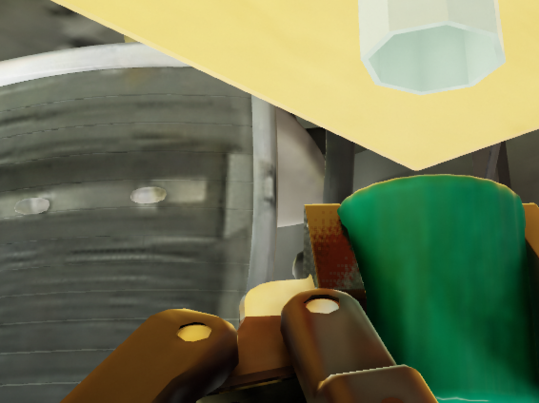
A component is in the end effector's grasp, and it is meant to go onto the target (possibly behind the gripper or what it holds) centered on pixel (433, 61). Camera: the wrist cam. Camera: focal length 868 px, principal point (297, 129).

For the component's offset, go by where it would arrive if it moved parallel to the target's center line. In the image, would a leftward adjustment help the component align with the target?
No

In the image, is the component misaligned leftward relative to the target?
Yes

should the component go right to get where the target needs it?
yes

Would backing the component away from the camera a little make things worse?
Yes

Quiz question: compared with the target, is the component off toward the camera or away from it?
Away from it

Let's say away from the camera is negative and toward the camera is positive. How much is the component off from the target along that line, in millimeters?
-2 mm
